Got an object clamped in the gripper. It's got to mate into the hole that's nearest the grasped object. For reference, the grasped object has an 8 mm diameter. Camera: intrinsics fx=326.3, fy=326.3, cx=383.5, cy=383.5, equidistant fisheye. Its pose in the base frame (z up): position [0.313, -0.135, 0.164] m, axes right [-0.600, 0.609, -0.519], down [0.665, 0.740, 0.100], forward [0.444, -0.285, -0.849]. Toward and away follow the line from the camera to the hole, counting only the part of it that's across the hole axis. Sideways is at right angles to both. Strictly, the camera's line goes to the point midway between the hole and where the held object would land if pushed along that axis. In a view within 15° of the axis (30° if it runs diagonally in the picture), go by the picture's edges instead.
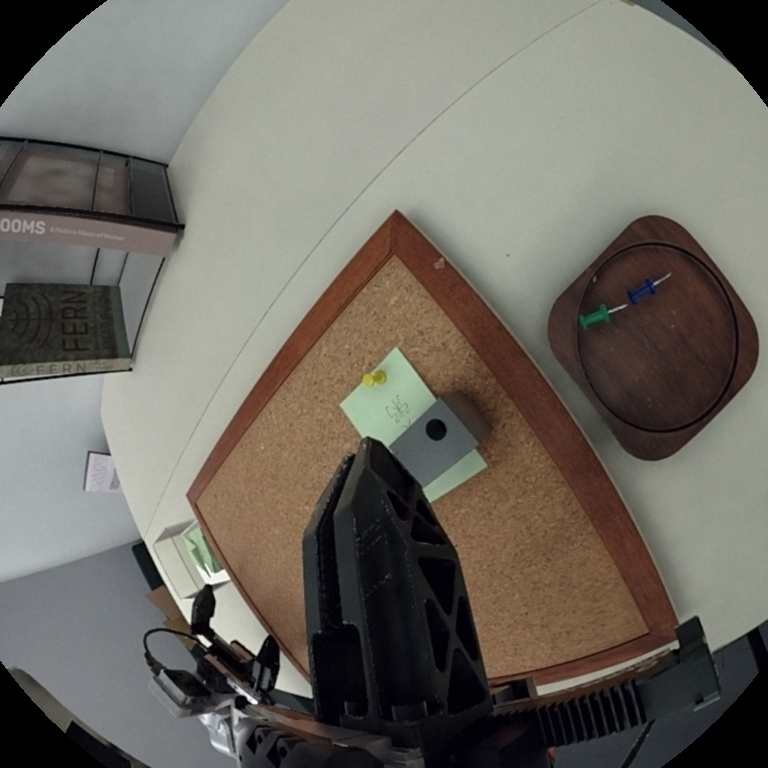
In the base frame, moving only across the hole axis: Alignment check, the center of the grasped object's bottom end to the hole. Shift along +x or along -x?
-x
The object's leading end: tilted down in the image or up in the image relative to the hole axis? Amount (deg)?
Unclear from this view: somewhere between 7° up and 21° down. I'd look again from closer, or from another side.
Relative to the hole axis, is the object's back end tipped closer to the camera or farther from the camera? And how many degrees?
Unclear from this view: probably between 19° closer and 9° farther. I'd look again from closer, or from another side.
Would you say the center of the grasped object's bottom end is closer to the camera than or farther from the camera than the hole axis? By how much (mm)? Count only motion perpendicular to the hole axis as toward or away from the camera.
2.2 mm farther
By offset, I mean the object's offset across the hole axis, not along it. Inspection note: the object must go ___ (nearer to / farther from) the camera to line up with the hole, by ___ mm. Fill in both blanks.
Nearer to, 2.2 mm
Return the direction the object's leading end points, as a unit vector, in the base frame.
[-0.02, -0.02, -1.00]
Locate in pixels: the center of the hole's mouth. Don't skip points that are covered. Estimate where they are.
[435, 429]
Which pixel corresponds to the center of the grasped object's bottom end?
[399, 451]
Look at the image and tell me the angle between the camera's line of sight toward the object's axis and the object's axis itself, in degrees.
34
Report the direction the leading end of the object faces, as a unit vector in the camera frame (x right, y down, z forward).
[0.52, -0.12, 0.84]
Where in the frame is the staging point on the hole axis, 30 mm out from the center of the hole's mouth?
[401, 449]
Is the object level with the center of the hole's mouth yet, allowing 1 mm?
No
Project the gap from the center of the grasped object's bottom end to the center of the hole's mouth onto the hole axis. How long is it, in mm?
28.6 mm
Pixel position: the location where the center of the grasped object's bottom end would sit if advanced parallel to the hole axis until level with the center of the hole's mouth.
[432, 432]
